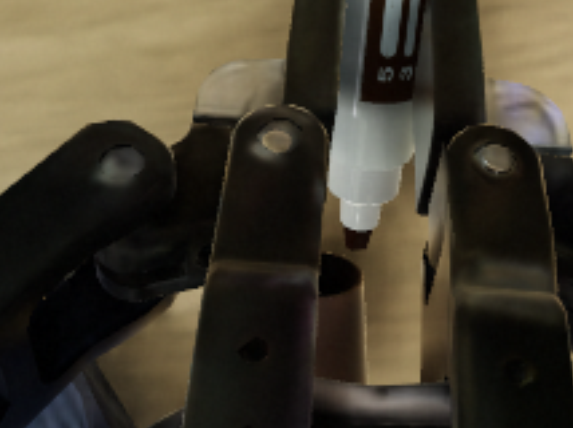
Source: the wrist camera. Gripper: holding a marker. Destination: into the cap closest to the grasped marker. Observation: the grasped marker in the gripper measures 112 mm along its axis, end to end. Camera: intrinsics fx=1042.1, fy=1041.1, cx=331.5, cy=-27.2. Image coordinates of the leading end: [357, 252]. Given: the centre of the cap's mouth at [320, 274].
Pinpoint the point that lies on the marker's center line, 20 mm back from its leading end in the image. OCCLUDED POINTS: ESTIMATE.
[368, 150]
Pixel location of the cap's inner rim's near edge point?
[318, 296]
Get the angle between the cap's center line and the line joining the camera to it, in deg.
58
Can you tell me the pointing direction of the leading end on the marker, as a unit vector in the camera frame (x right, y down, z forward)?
[-0.09, 0.95, 0.31]
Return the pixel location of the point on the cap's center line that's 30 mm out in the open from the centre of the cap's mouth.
[325, 117]
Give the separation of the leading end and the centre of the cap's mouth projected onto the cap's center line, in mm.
4.8
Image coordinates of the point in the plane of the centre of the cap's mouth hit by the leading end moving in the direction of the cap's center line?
[356, 276]
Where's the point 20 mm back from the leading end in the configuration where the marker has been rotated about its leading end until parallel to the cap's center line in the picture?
[361, 147]
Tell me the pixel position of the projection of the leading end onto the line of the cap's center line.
[320, 250]
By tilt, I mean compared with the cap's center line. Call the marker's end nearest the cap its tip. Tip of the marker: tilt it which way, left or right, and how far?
3° to the right
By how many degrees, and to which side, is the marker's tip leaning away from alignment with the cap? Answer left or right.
3 degrees, left
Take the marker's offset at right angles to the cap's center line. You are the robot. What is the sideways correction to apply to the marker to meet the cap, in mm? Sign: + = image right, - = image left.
-6.5 mm
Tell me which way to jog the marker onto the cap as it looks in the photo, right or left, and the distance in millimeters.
Left, 6.5 millimeters
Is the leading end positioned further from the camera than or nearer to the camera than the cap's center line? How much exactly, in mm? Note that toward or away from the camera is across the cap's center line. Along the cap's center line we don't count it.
0.2 mm nearer
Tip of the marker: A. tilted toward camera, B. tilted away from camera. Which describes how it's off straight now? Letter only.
B
